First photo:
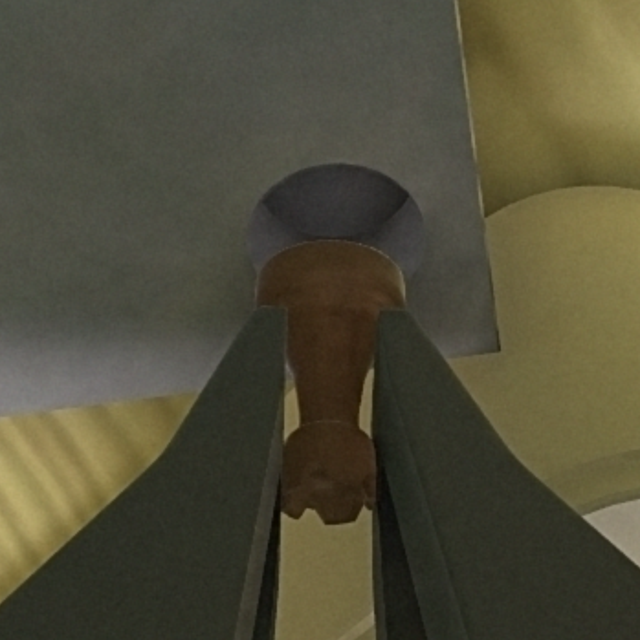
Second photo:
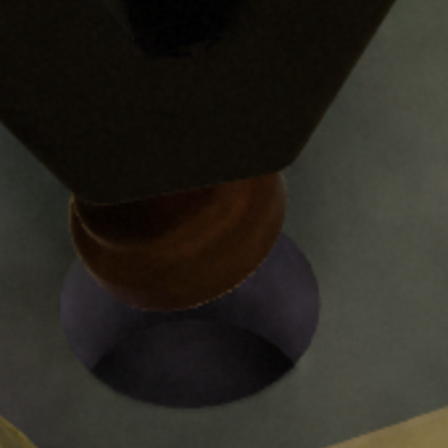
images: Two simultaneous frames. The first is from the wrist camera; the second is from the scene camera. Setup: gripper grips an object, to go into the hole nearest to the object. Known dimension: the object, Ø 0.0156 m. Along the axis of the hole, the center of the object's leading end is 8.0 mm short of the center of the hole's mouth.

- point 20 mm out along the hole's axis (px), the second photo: (183, 109)
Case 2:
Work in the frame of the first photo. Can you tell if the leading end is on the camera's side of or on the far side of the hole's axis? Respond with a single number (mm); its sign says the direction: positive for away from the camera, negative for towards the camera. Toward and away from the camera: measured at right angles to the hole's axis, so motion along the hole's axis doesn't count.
0
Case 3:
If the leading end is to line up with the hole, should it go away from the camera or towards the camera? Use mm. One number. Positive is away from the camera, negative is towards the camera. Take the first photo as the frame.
0
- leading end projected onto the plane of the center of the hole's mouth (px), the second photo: (189, 293)
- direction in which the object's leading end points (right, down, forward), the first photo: [0.00, -0.72, 0.69]
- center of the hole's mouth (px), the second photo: (190, 301)
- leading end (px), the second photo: (186, 223)
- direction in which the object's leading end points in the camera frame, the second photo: [0.35, 0.41, 0.84]
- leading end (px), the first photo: (330, 282)
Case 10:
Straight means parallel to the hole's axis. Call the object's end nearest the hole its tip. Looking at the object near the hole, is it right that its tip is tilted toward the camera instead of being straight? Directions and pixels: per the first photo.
Yes
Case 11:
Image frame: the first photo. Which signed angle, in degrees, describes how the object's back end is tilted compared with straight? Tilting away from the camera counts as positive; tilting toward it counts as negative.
+18.7°
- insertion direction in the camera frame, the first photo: [-0.02, -0.46, 0.89]
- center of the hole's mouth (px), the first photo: (336, 239)
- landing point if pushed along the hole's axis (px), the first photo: (329, 238)
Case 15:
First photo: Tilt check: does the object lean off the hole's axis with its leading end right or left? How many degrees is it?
right, 1.4°
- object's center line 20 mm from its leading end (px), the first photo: (329, 457)
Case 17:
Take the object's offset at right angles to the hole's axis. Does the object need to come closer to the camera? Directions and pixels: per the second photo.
Yes.
